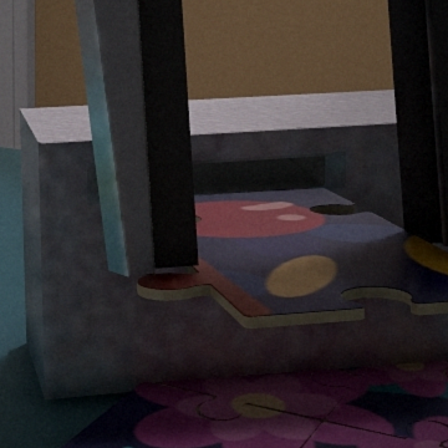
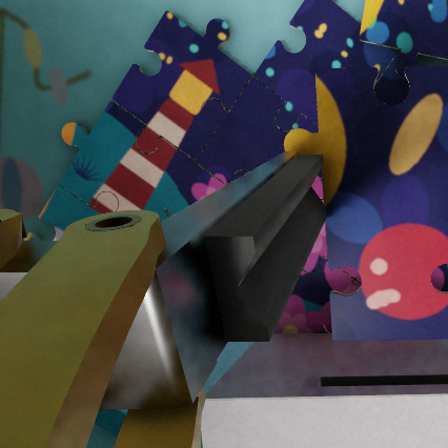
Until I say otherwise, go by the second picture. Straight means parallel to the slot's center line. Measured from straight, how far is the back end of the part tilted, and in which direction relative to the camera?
5°, toward the camera

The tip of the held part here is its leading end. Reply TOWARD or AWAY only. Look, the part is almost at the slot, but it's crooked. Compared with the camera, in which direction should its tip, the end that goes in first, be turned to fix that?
TOWARD

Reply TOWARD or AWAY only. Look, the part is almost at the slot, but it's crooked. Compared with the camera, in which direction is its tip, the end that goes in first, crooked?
AWAY

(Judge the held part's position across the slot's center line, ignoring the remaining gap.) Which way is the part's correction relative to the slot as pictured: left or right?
Left

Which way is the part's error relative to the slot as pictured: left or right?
Right

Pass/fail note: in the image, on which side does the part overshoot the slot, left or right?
Right
